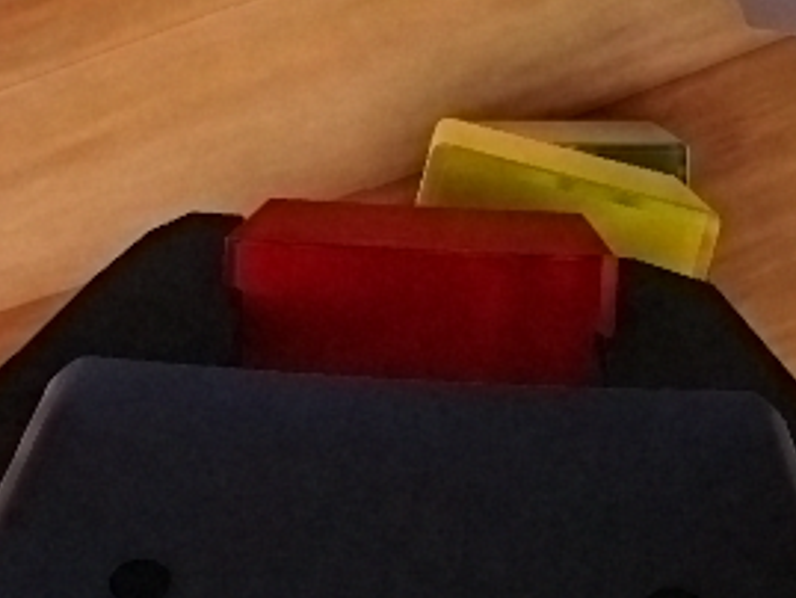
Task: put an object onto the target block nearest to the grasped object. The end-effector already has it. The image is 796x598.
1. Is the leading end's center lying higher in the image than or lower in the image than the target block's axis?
Lower
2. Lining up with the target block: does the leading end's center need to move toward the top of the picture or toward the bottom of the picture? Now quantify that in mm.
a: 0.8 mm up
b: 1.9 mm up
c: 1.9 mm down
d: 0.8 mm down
b
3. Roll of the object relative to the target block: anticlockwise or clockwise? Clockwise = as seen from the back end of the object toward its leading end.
Anticlockwise
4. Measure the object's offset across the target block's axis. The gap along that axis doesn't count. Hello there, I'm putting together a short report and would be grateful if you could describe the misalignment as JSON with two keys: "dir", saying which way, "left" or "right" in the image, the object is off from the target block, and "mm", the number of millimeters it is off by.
{"dir": "left", "mm": 11.7}
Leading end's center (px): (418, 352)
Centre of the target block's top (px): (541, 323)
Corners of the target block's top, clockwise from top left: (434, 140), (726, 215), (642, 495), (356, 425)
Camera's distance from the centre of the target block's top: 14.1 cm
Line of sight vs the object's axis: 12.3°
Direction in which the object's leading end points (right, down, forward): [0.01, 0.05, 1.00]
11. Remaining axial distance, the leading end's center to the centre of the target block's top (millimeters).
Hard to tell when looking along the axis: probably 1 to 16 mm. A side view would help.
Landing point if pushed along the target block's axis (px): (419, 342)
